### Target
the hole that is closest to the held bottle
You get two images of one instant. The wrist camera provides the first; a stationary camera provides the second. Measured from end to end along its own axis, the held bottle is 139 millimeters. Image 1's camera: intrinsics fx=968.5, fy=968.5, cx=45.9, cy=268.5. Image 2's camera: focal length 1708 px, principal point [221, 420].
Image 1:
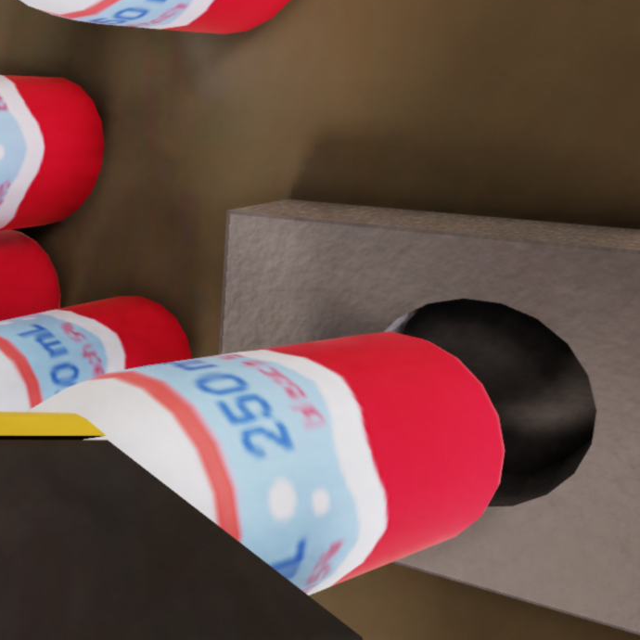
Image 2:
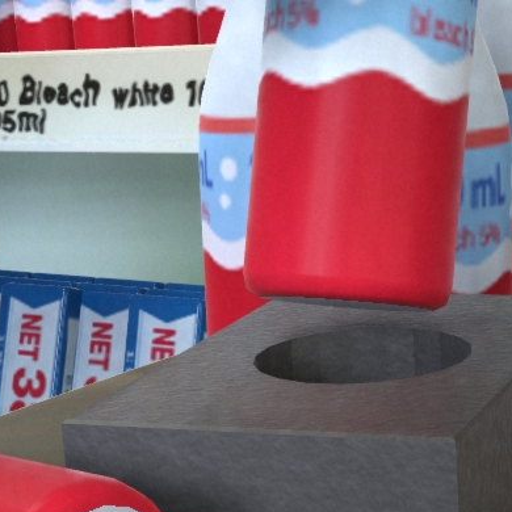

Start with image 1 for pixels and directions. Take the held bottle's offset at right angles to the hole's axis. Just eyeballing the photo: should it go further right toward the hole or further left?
It should go further right.
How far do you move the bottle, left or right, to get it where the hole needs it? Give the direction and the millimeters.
11 mm right
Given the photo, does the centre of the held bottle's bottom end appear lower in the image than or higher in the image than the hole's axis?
Lower
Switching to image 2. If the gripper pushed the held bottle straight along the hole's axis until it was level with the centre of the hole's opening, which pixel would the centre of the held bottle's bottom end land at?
[348, 341]
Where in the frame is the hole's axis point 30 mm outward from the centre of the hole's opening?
[354, 212]
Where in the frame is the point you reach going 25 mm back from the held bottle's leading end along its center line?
[355, 188]
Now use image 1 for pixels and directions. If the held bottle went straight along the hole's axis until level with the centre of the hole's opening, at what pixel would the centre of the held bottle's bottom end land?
[416, 423]
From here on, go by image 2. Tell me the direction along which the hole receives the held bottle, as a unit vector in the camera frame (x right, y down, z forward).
[0.08, 0.96, 0.27]
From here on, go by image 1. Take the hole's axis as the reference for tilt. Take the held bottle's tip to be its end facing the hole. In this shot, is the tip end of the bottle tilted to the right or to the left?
It's tilted to the right.
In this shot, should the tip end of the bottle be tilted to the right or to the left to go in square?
It should be tilted to the left.
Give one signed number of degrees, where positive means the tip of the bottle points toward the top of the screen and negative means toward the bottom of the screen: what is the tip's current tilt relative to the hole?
-3
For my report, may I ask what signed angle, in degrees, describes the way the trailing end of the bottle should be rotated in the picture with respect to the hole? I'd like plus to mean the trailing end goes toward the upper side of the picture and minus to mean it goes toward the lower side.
-3°
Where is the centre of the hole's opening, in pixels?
[469, 403]
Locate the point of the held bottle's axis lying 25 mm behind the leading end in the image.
[335, 451]
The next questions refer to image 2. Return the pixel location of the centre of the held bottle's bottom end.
[345, 304]
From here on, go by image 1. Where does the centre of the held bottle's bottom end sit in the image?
[405, 433]
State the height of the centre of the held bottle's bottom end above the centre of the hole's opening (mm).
8
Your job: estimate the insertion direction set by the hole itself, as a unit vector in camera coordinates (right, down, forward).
[0.59, -0.13, 0.80]
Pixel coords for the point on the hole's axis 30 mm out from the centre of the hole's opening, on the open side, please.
[432, 441]
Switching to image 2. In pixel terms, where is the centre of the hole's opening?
[362, 354]
